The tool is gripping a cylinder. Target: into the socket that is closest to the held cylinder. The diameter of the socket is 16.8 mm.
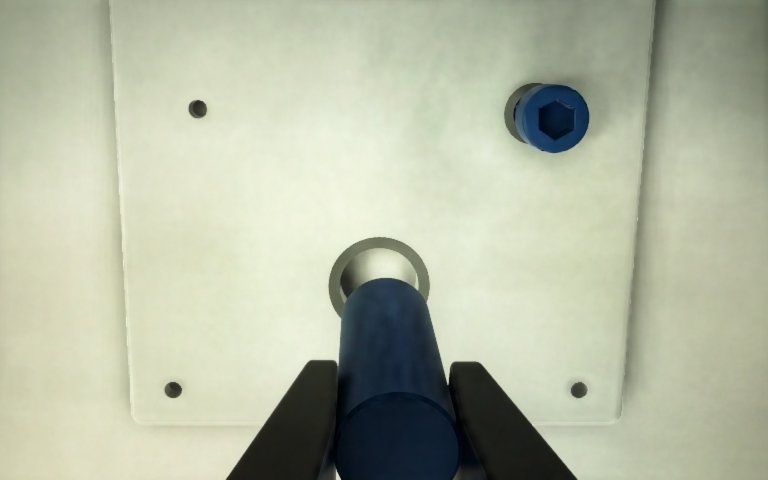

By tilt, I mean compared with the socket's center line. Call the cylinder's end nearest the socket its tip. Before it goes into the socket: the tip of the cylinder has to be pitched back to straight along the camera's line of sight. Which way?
Away from the lens
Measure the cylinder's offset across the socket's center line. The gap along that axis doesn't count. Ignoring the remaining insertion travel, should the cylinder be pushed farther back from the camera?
Yes.
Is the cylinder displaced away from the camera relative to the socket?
No
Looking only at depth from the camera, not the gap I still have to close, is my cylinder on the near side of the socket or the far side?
It's on the near side.
